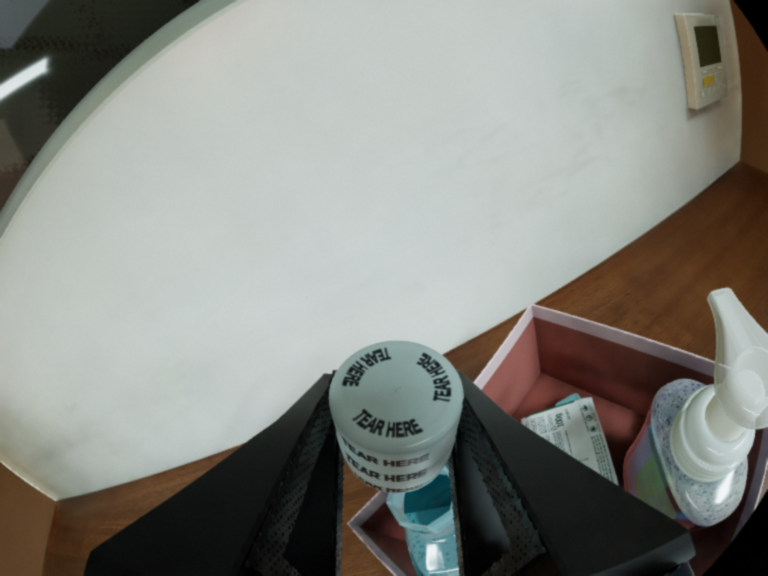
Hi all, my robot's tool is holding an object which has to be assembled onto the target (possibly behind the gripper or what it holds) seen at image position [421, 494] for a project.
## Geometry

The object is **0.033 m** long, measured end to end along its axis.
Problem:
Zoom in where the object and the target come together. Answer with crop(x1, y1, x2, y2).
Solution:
crop(260, 320, 500, 560)
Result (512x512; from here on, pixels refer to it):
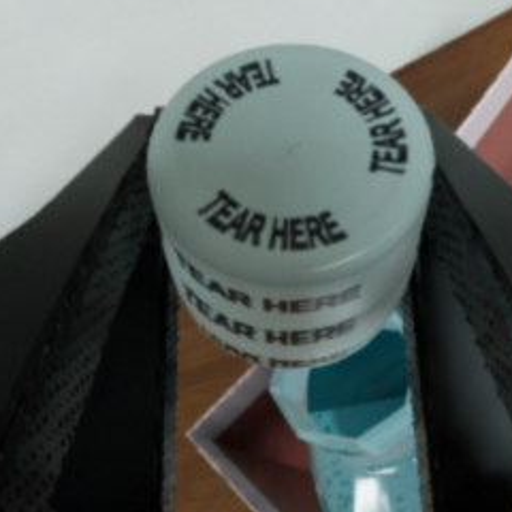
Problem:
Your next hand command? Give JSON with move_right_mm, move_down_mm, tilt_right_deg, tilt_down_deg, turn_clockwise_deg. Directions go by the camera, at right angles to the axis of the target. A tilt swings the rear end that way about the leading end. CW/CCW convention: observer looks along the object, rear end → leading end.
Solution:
{"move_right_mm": -0.3, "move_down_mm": 10.3, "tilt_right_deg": -22, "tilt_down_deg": -1, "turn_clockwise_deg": 0}
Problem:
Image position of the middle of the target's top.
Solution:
(345, 372)
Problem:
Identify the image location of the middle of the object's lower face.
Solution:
(291, 267)
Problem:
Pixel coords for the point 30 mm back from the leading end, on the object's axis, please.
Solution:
(290, 158)
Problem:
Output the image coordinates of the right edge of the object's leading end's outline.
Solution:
(402, 261)
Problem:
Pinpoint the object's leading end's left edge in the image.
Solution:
(180, 268)
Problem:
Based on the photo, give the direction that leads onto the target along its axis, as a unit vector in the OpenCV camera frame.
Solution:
[0.41, 0.72, 0.57]
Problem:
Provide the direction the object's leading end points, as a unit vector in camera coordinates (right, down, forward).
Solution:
[0.04, 0.77, 0.63]
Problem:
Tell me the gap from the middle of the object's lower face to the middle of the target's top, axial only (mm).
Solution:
22.7 mm
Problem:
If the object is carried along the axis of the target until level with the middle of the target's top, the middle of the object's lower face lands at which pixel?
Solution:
(343, 315)
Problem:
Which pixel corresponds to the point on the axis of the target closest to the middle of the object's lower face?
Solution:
(291, 333)
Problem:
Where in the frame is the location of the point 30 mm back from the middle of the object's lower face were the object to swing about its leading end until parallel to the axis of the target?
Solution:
(189, 165)
